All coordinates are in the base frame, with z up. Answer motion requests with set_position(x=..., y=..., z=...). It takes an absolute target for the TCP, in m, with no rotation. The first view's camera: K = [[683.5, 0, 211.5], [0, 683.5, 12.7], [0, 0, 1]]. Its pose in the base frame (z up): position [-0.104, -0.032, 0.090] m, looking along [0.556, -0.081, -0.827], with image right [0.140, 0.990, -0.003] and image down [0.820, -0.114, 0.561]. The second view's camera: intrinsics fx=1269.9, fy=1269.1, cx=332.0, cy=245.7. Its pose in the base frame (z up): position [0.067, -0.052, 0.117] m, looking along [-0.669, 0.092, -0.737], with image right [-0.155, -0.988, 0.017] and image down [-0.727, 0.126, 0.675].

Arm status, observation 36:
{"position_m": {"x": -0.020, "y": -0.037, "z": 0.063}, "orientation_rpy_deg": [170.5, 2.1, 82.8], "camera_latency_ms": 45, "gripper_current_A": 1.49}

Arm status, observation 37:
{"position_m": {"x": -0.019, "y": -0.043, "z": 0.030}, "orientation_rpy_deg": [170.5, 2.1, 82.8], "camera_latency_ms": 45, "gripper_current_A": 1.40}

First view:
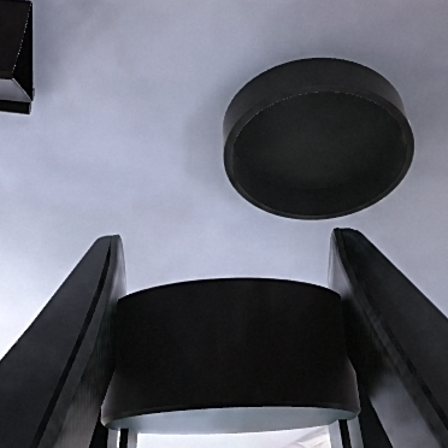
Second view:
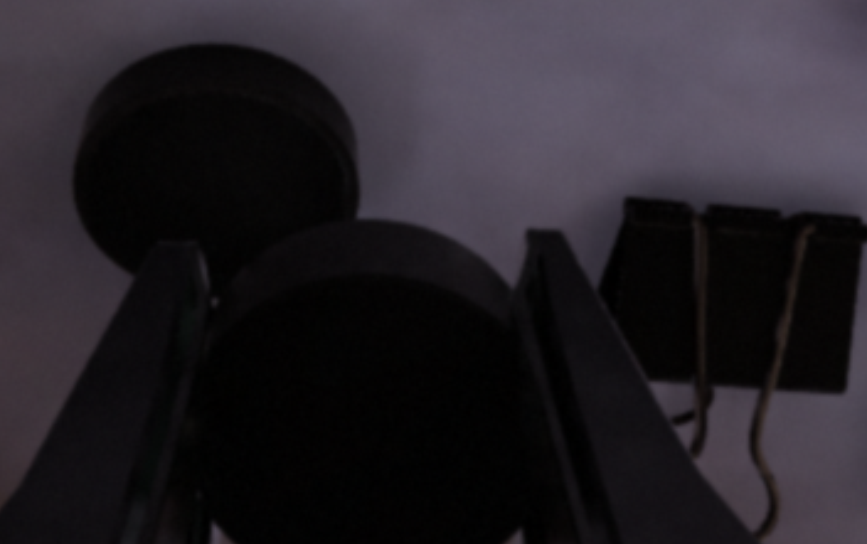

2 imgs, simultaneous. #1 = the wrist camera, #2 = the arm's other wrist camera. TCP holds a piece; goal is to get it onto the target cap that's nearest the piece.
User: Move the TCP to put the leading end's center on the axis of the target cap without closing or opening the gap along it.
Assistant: set_position(x=-0.018, y=-0.028, z=0.030)
